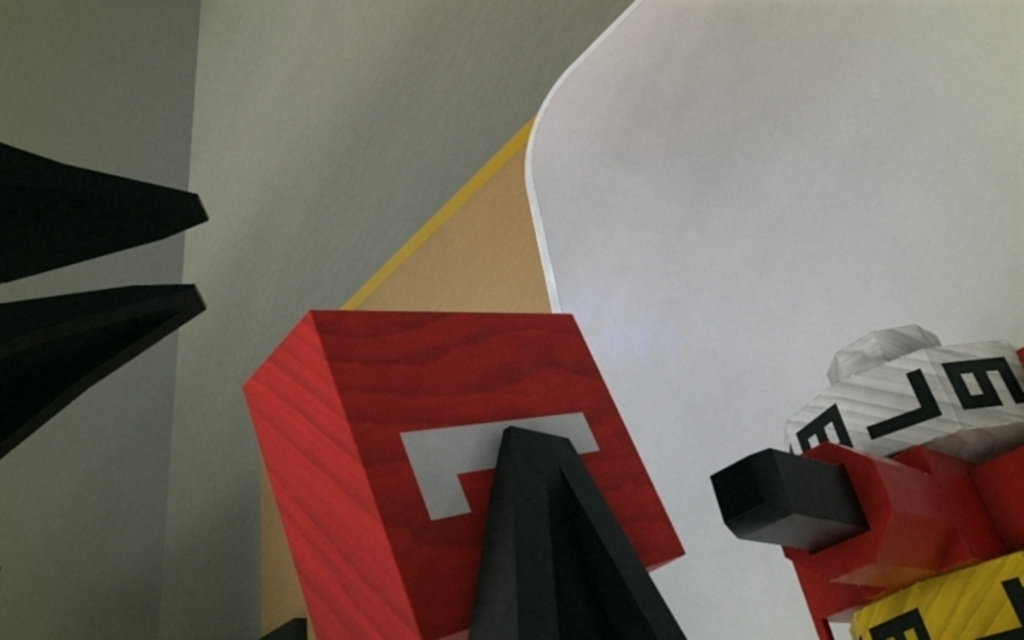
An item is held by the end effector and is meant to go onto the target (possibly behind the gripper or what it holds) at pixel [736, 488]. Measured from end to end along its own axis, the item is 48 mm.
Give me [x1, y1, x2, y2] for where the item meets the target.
[330, 110, 860, 640]
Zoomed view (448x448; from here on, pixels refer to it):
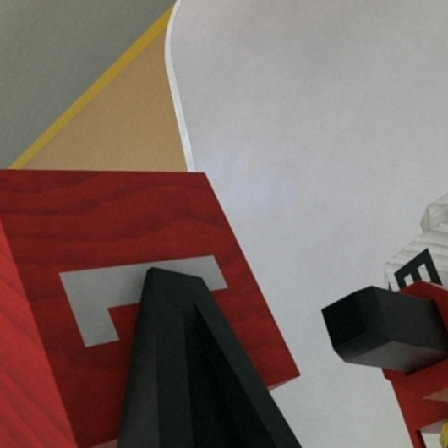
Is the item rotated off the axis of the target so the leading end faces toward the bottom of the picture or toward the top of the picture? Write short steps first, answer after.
Leading end at (215, 290)
30 mm back along its center line: (91, 311)
If it were straight, that would be at (80, 262)
The difference has a component of 45.3 px toward the bottom of the picture
At about 6.46 px/mm, that's 45.3 / 6.46 = 7.0 mm
Its rear end leans asin(7.0 / 30) = 13° that way, so its leading end points toward the top of the picture
Final answer: Up
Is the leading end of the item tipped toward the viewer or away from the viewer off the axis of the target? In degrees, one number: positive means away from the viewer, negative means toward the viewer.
8
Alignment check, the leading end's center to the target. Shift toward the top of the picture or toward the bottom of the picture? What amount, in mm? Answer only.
0.5 mm down
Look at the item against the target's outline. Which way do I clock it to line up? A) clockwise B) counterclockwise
A
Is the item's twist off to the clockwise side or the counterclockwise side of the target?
counterclockwise
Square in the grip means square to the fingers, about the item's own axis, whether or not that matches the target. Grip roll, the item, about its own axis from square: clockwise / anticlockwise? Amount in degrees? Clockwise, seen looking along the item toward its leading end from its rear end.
5° anticlockwise
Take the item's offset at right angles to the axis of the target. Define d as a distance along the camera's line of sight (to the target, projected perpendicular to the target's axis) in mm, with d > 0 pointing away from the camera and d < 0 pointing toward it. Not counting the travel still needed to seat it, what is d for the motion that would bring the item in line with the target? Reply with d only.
-8.0
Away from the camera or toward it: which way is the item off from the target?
away
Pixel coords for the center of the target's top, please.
(343, 320)
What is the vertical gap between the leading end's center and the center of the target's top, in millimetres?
28.1
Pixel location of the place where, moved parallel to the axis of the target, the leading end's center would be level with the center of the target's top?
(312, 311)
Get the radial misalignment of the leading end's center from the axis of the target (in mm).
8.1
